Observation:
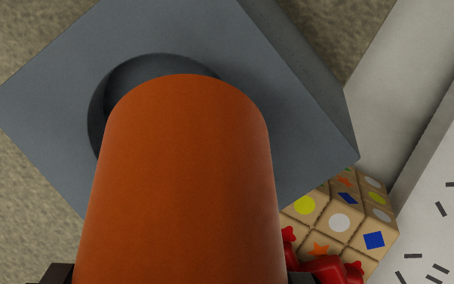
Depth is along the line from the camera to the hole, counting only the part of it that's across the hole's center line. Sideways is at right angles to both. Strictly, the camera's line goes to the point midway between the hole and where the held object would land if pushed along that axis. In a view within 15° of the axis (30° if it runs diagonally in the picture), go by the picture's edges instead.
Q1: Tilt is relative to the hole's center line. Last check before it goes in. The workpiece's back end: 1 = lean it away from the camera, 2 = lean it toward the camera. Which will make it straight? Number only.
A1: 2
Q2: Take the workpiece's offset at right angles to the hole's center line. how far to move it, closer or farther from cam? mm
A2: farther, 9 mm
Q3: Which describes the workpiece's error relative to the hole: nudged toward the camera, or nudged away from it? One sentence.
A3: It's nudged toward the camera.
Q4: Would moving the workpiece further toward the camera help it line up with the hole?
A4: No
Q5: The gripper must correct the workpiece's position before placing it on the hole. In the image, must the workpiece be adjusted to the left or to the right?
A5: To the left
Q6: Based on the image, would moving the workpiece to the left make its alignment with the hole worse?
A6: No
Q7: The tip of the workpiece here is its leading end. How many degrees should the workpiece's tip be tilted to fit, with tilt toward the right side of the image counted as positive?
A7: 12°
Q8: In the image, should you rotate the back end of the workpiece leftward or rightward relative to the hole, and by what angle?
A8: Leftward, 12°
